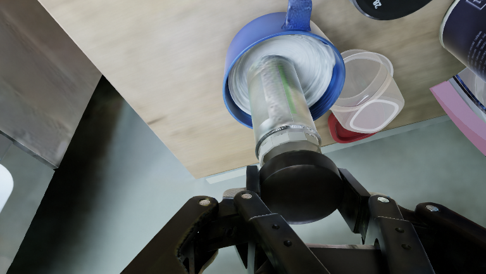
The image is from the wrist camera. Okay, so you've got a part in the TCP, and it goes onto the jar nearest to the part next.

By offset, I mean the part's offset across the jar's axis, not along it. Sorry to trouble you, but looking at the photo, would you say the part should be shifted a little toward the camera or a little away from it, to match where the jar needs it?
away
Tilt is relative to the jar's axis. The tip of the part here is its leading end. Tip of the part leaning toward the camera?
No
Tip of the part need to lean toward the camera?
Yes
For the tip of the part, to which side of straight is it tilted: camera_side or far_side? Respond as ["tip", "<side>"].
["tip", "far_side"]
